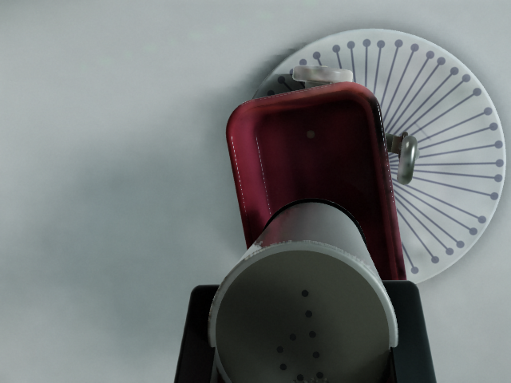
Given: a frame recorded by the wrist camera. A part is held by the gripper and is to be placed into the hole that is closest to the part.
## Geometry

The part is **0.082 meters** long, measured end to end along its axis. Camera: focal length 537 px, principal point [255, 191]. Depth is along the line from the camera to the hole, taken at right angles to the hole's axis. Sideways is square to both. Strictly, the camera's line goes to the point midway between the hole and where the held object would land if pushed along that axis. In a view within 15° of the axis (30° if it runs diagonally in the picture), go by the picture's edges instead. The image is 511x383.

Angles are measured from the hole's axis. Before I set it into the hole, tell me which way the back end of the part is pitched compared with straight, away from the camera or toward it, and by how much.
Toward the camera by 7.4°

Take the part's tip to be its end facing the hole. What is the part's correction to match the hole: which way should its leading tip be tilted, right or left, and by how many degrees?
Right, 3.1 degrees

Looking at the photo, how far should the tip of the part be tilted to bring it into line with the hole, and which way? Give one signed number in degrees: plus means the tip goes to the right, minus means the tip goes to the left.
3.1°

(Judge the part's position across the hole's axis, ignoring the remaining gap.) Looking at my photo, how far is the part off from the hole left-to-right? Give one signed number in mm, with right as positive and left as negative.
-1.9 mm

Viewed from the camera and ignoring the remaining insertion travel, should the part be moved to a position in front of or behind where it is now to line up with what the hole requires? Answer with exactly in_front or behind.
in_front

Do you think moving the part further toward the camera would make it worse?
No

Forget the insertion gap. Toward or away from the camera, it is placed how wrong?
Too far away from the camera
